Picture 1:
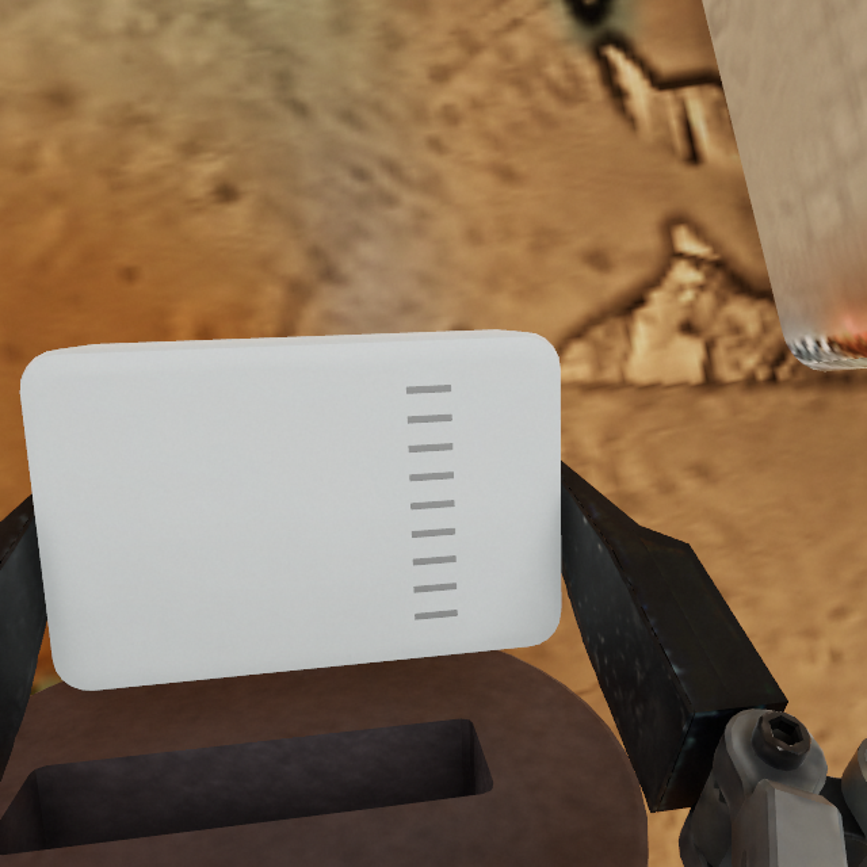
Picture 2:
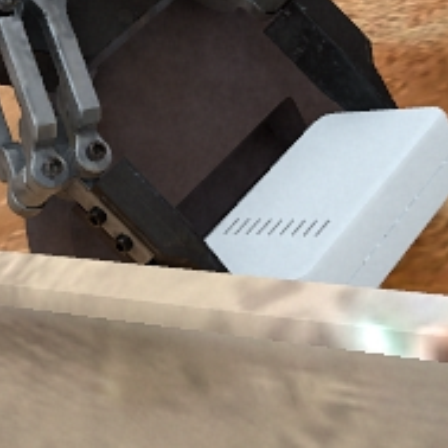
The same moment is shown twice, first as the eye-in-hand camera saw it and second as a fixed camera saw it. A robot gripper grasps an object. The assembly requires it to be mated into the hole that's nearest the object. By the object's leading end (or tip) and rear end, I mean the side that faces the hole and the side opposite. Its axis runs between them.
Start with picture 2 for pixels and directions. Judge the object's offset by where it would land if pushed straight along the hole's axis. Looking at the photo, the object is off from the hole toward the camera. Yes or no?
Yes

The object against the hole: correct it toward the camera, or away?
away

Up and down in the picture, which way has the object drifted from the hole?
Down

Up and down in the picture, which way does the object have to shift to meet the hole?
Up
